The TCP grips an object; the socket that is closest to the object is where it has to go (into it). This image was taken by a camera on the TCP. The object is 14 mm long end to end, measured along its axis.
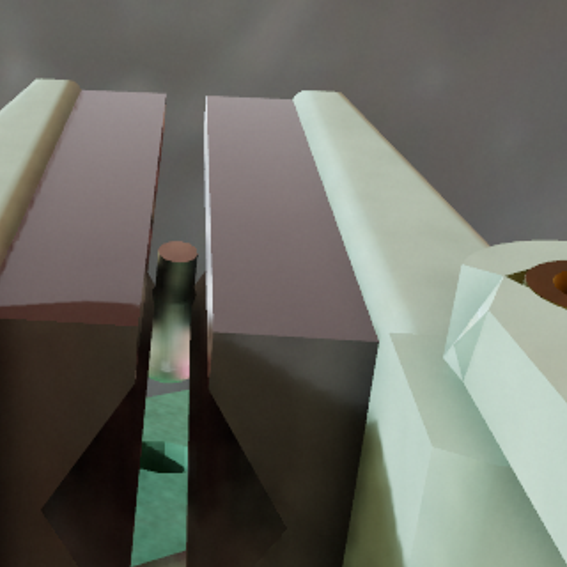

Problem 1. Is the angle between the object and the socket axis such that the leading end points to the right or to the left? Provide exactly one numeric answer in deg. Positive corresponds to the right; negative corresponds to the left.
0
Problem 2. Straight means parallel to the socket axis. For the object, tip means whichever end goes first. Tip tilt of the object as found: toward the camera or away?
As found, the tip is tilted 21° away from the camera.
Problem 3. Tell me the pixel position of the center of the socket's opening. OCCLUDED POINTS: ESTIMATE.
[161, 456]
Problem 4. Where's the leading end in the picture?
[167, 368]
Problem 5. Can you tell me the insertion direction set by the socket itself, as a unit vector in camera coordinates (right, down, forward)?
[-0.06, 0.95, 0.30]
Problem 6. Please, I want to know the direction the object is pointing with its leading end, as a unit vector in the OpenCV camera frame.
[-0.02, 0.78, 0.62]
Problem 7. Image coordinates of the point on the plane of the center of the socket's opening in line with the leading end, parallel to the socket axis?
[159, 456]
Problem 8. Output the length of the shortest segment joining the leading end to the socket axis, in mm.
0 mm
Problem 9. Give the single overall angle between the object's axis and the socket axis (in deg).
21°
